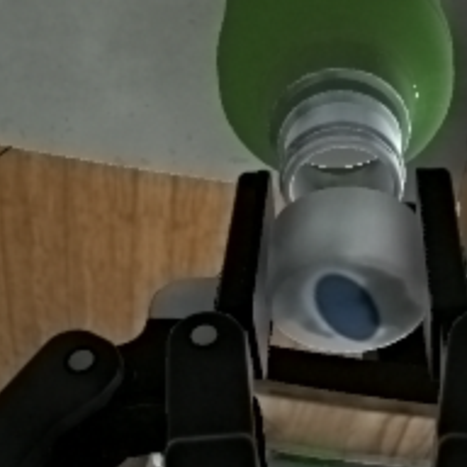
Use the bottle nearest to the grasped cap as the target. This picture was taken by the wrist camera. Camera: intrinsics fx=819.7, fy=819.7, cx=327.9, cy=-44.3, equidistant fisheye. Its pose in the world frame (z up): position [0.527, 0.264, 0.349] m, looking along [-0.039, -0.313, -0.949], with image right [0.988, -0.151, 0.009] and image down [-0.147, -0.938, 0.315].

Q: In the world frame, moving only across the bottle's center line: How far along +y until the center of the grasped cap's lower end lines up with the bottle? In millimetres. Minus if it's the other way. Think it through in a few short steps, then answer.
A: Move right ≈ -0.3 mm, along [0.99, -0.11, 0.00]
Move farther from the camera ≈ 0.7 mm, along [-0.11, -0.99, 0.00]
y: -0.3 × -0.11 + 0.7 × -0.99 = -0.7 mm
Answer: -0.7
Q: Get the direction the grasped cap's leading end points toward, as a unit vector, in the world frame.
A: [0.04, 0.14, -0.99]
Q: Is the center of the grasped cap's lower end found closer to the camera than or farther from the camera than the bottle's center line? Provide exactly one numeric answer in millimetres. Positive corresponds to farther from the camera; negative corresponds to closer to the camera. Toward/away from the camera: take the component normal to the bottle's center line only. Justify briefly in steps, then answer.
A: Leading end at (346, 241), bottle at (342, 191)
Gap along the axis ≈ 18.3 mm
Pushed straight on, it lands at (344, 188)
Its miss has a component of 2.8 px closer to the camera
Scale that way ≈ 3.81 px/mm
Offset = 2.8 / 3.81 = 0.7 mm
Answer: -0.7
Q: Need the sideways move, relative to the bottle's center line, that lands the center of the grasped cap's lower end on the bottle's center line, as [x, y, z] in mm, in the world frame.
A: [-0.4, -0.7, 0.0]
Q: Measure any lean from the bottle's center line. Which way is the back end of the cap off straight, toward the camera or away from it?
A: Away from the camera, by 8°.
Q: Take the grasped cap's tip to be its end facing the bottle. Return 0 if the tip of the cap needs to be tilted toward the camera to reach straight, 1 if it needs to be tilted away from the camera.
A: 1
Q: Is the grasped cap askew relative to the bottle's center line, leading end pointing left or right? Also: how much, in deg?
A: Right, 1 deg
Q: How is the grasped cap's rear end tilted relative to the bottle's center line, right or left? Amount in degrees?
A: Left, 1 deg
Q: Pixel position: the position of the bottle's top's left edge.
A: (281, 193)
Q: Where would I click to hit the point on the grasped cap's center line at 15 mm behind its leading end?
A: (347, 300)
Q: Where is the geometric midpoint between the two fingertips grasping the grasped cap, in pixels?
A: (346, 204)
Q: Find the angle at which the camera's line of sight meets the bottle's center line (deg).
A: 35 deg
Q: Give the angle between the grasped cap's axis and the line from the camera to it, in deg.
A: 47 deg
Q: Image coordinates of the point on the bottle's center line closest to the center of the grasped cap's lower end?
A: (345, 244)
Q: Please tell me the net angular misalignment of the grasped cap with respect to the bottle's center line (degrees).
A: 9 deg
